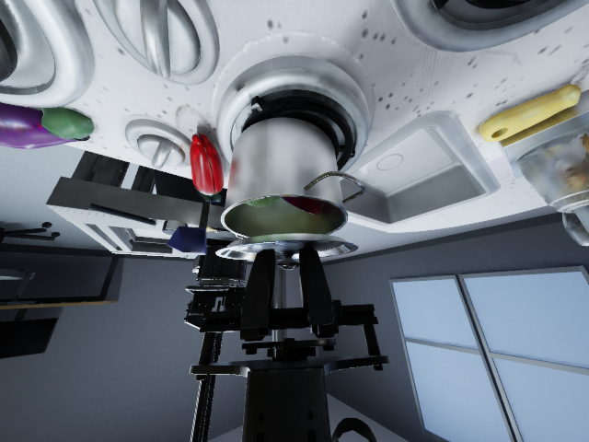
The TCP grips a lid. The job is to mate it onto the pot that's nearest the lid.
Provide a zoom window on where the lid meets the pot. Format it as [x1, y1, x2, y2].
[150, 100, 380, 330]
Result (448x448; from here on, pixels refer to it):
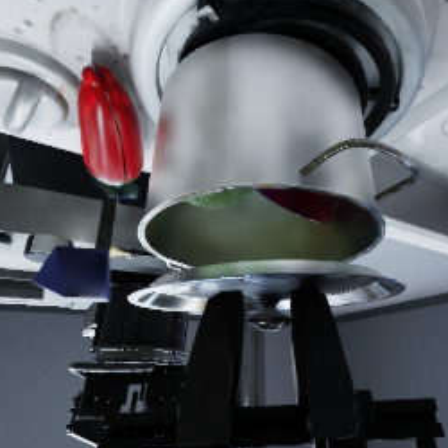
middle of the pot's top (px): (264, 245)
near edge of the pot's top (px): (262, 185)
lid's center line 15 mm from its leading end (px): (270, 326)
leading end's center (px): (268, 285)

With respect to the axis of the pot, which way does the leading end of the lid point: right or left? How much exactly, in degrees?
left, 0.7°
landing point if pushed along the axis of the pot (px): (268, 245)
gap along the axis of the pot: 15.8 mm

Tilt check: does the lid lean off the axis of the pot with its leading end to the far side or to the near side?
near side

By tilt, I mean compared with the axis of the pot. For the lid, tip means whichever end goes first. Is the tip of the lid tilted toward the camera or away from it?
toward

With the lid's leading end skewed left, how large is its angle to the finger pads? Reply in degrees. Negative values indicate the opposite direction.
-0.1
